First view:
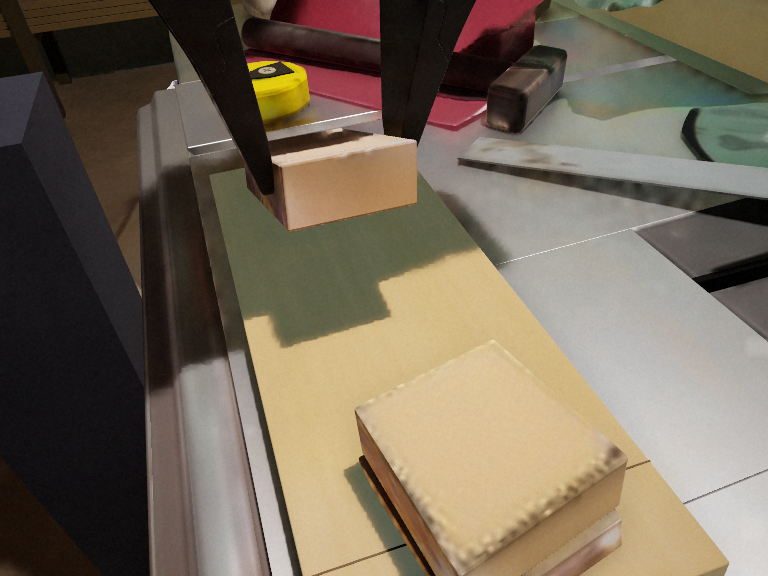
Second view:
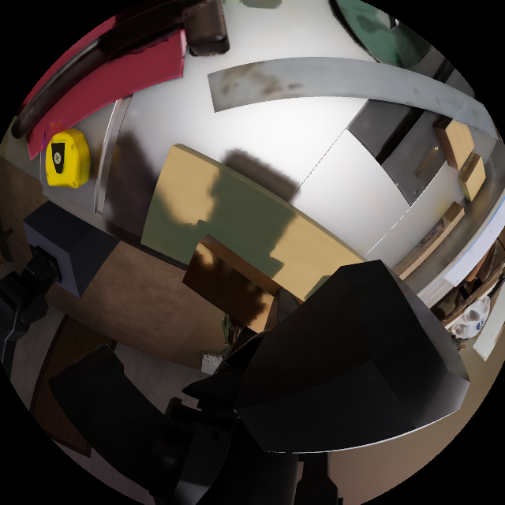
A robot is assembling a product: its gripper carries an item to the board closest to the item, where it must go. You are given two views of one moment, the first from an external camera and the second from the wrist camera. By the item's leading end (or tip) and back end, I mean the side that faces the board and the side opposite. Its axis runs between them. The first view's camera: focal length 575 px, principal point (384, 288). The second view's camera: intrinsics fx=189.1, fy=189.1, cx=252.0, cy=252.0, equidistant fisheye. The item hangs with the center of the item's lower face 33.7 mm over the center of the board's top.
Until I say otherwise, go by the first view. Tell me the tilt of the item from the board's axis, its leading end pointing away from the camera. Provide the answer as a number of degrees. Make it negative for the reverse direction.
-20.9
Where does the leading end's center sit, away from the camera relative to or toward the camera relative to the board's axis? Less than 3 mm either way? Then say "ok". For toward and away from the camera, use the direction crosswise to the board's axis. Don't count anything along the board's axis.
Away
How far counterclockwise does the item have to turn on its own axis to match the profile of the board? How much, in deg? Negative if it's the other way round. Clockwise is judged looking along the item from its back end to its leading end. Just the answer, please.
-2.9
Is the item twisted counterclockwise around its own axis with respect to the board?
Yes
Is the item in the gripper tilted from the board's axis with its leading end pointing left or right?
Right
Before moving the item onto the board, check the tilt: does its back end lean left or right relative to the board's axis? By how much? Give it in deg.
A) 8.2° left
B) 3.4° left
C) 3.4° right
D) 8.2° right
B
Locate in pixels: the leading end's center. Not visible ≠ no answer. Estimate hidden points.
(321, 195)
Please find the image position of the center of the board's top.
(377, 298)
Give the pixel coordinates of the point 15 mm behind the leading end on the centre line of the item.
(314, 154)
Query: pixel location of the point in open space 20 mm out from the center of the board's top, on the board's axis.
(374, 255)
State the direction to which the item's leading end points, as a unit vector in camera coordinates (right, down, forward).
[0.14, 0.93, 0.35]
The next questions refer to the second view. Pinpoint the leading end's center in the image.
(246, 285)
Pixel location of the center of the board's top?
(274, 260)
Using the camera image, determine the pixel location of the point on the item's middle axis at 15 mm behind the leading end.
(239, 297)
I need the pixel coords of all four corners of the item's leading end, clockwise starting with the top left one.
(208, 232), (308, 300), (277, 327), (191, 270)
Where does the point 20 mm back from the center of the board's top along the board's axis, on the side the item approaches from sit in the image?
(277, 275)
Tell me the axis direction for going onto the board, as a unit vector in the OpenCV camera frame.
[-0.01, -0.63, 0.78]
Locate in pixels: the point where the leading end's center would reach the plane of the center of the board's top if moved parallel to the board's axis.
(246, 258)
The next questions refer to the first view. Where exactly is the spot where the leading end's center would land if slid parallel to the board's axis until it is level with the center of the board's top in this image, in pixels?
(331, 267)
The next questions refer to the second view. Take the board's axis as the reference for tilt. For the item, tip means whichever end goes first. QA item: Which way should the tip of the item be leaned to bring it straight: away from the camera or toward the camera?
The tip should be leaned 13.9° toward the camera.
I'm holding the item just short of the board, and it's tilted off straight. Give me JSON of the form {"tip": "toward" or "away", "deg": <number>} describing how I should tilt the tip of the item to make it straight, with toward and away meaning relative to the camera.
{"tip": "toward", "deg": 13.9}
